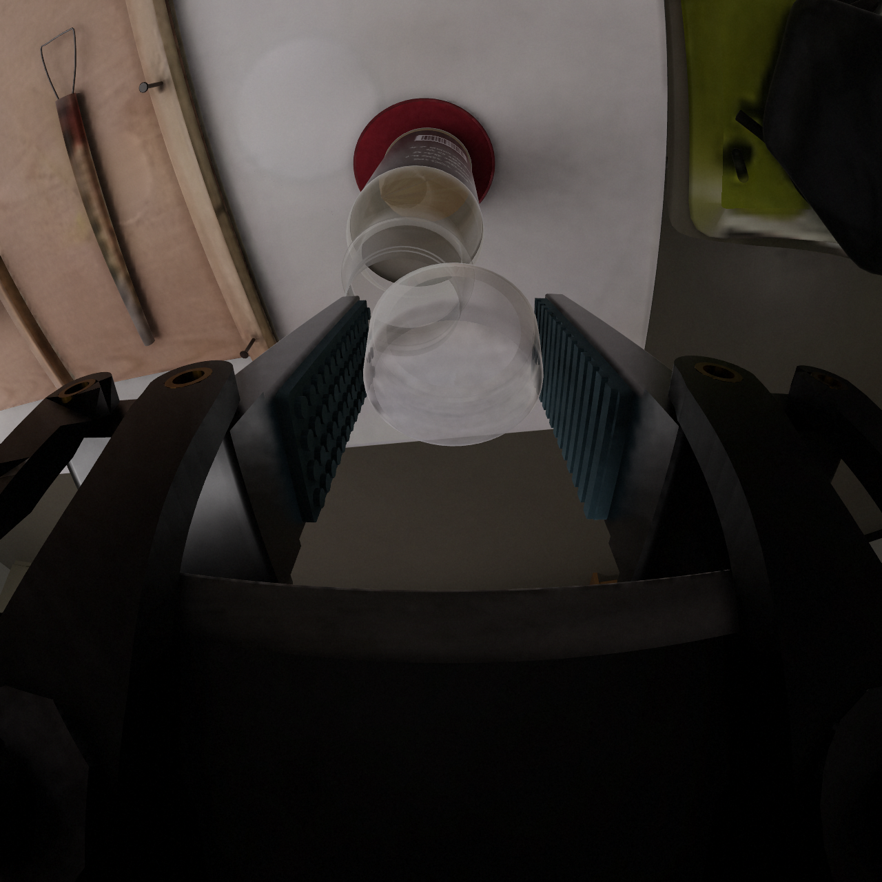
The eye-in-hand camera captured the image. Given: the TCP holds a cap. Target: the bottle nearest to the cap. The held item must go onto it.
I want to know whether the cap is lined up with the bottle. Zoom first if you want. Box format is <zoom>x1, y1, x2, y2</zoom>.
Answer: <zoom>290, 110, 680, 500</zoom>
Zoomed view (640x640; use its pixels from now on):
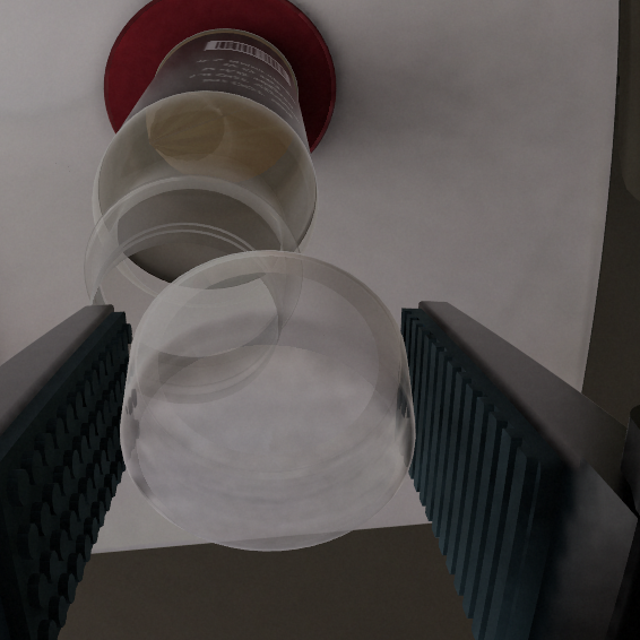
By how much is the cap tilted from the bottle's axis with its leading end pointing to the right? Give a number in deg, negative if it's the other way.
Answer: 1
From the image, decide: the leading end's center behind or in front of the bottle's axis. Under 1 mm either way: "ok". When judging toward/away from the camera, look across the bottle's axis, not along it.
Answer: in front
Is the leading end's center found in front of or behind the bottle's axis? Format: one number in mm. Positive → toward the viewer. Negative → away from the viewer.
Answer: 1
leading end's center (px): (268, 371)
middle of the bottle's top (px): (185, 319)
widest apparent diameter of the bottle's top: 193 px
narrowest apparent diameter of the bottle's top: 163 px
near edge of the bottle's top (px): (188, 230)
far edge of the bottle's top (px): (182, 398)
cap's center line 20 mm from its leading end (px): (267, 455)
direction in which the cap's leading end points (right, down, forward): [0.03, -0.74, 0.67]
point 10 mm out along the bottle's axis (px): (180, 350)
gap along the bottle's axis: 16 mm
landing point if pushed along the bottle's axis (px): (267, 319)
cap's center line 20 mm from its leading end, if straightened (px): (269, 455)
